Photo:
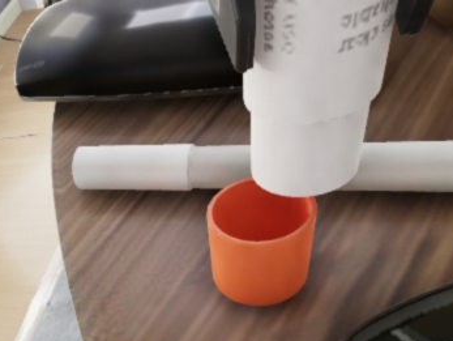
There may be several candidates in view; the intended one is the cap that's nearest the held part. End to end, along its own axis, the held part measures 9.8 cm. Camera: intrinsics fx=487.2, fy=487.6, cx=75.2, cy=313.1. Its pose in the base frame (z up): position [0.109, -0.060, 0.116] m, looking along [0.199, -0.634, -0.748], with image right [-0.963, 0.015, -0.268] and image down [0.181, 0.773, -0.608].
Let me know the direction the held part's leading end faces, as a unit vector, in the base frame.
[0.00, 0.02, -1.00]

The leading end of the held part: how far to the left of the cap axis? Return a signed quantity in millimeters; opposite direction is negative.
-9.4

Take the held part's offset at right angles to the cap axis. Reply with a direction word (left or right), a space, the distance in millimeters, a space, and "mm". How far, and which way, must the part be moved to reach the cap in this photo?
left 9.4 mm

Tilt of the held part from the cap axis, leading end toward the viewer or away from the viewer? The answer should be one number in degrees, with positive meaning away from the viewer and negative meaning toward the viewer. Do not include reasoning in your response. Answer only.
-1

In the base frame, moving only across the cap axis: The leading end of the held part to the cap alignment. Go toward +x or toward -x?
+x

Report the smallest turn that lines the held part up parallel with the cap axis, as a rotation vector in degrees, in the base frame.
[-1, 0, 0]

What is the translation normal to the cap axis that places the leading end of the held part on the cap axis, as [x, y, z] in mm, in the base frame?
[10.3, 1.5, 0.0]

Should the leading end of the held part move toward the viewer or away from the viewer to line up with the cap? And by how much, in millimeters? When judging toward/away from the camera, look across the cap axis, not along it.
4.5 mm toward

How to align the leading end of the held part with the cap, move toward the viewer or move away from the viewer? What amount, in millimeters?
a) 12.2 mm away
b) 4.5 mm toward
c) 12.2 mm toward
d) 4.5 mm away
b
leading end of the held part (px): [303, 165]
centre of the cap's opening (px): [259, 208]
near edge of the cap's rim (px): [256, 241]
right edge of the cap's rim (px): [312, 207]
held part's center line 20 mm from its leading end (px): [309, 85]
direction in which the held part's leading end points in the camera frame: [0.27, 0.63, 0.73]
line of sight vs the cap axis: 49°
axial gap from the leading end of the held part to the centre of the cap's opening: 9.2 mm
